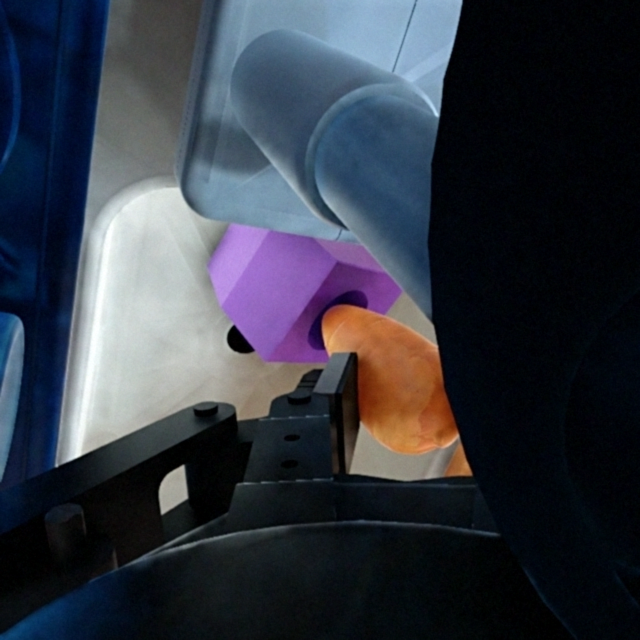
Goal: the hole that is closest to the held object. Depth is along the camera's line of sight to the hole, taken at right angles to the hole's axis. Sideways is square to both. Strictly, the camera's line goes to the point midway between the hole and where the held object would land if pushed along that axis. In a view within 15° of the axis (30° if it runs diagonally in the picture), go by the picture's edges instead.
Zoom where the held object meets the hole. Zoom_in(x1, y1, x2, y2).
zoom_in(240, 230, 510, 500)
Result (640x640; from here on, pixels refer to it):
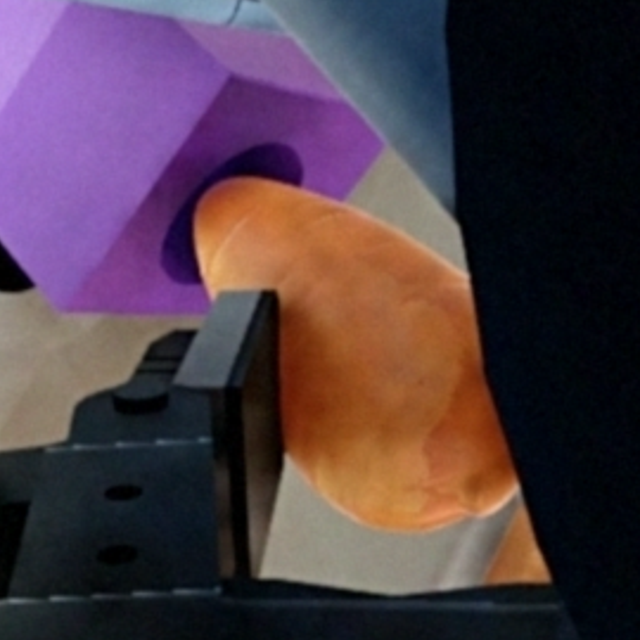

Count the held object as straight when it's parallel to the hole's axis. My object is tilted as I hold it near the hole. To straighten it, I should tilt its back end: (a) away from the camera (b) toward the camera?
a

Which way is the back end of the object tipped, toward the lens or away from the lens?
Toward the lens

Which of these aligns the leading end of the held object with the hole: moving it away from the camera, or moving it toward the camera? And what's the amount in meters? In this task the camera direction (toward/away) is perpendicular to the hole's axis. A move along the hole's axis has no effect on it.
away, 0.0112 m

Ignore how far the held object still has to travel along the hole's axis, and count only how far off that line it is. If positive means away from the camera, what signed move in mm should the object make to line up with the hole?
+11.2 mm

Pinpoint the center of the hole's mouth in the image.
[234, 215]

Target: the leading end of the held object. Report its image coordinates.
[217, 193]

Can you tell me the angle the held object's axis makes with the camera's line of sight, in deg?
52°

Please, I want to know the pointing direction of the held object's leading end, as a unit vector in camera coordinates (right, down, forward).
[-0.53, -0.59, 0.61]

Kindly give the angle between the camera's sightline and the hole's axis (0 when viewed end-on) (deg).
62°

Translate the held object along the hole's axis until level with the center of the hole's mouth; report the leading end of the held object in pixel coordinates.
[210, 185]
